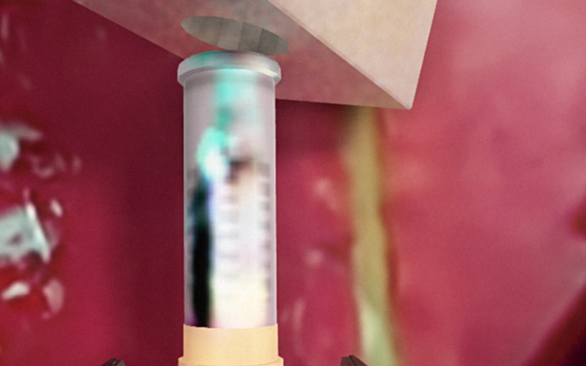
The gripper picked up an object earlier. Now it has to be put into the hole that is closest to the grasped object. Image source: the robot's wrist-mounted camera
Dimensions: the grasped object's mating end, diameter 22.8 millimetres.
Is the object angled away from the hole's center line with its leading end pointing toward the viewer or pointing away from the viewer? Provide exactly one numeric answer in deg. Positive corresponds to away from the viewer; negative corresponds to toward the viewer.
+5
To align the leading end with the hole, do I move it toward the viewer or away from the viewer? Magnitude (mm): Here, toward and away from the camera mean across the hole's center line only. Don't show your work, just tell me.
5.7 mm toward
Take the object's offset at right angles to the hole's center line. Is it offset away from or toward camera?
Away
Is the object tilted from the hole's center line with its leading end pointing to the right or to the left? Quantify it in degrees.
13° left
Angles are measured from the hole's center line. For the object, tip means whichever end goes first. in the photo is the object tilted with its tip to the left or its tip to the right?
left
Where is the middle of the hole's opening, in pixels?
[235, 37]
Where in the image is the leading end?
[228, 65]
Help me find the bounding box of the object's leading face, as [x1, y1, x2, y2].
[177, 48, 280, 80]
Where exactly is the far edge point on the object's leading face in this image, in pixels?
[226, 80]
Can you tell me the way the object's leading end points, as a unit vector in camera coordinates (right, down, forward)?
[-0.01, -1.00, 0.03]
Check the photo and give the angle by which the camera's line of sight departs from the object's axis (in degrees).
73
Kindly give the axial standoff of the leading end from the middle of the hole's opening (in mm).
5.0
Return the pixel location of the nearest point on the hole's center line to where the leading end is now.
[230, 59]
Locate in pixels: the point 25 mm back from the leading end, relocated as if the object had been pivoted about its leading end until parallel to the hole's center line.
[204, 173]
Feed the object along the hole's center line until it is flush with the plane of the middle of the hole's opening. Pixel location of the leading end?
[233, 43]
